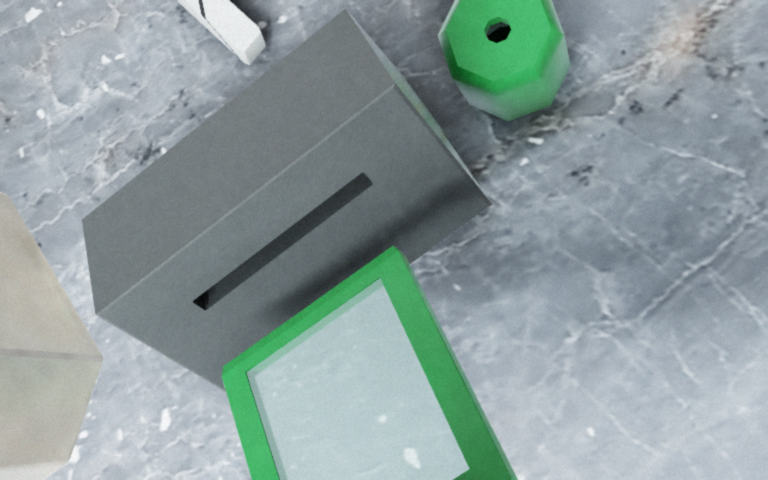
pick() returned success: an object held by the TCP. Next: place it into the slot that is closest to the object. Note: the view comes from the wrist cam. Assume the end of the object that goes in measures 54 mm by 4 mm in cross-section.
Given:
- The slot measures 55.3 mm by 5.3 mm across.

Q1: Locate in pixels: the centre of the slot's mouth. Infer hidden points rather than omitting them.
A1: [281, 243]
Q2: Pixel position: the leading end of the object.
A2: [308, 308]
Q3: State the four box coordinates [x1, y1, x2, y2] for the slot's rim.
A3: [191, 171, 374, 310]
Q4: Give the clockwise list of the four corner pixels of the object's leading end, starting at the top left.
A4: [221, 365], [392, 243], [398, 249], [229, 369]
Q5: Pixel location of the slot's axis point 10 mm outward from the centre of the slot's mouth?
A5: [292, 269]
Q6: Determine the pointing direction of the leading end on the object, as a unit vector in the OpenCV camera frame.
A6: [-0.35, -0.72, 0.60]
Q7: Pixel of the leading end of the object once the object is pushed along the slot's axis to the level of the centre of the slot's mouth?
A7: [286, 254]
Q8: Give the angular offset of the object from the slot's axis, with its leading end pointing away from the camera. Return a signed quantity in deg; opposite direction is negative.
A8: -7
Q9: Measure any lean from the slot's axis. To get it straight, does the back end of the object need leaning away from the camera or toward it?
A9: Toward the camera
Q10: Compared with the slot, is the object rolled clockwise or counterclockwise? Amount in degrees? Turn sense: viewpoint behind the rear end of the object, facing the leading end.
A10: Counterclockwise, 2 degrees
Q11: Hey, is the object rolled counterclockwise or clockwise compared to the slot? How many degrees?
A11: Counterclockwise, 2 degrees
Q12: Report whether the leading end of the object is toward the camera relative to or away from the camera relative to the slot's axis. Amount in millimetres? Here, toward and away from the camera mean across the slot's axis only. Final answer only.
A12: Away, 4.2 mm
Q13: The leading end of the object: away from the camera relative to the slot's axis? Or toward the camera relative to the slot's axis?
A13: Away
